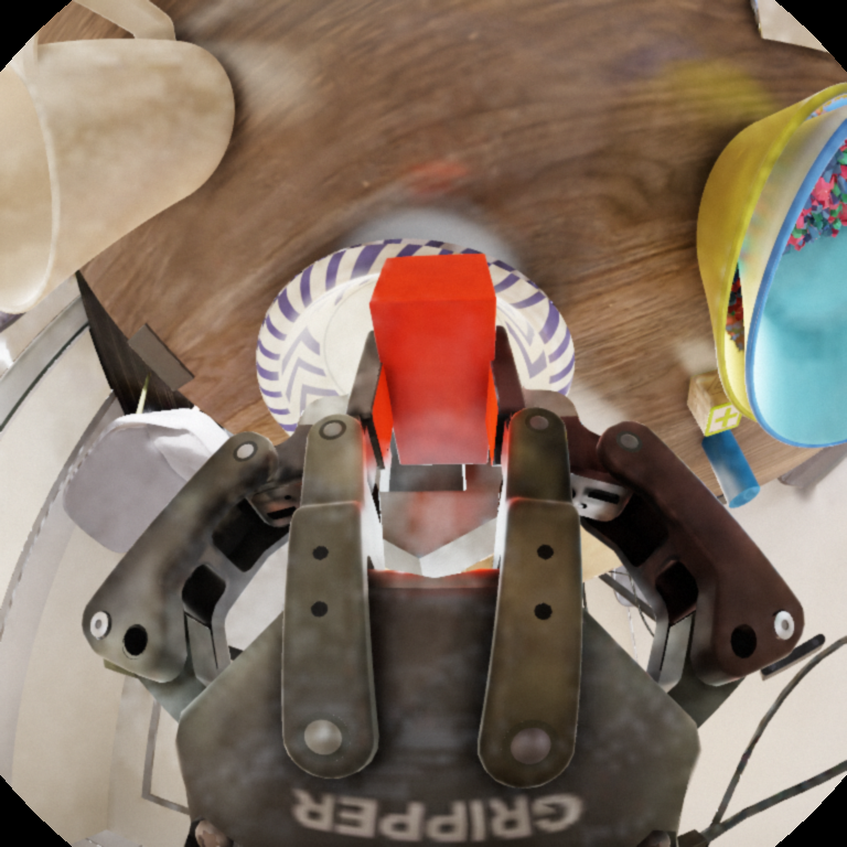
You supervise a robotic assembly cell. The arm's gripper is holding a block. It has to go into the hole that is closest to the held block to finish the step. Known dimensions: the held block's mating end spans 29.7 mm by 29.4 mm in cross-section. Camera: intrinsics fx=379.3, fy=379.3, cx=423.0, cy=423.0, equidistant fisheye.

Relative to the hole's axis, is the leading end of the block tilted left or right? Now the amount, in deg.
right, 1 deg

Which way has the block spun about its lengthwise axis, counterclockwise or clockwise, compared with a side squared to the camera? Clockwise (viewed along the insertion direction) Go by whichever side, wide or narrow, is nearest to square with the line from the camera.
clockwise

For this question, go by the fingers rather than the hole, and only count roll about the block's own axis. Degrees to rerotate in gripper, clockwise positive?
-2°

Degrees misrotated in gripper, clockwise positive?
+2°

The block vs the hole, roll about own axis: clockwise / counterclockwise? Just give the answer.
clockwise

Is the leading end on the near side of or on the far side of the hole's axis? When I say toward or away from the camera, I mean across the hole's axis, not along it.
far side

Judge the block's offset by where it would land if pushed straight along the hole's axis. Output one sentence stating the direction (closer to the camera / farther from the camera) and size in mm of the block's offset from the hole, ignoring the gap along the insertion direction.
The block is 3.7 mm farther from the camera.

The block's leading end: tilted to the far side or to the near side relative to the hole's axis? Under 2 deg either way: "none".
none

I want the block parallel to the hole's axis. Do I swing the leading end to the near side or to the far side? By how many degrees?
far side, 1 deg
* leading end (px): [443, 433]
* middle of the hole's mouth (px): [422, 456]
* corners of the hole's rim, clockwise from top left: [385, 427], [462, 425], [466, 490], [377, 491]
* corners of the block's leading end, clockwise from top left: [406, 405], [483, 404], [487, 465], [398, 465]
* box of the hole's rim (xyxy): [377, 425, 466, 491]
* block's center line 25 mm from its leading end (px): [440, 378]
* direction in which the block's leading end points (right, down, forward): [0.08, 0.70, 0.71]
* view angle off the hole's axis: 38 deg
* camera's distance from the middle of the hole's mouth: 13.9 cm
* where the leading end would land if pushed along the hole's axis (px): [444, 447]
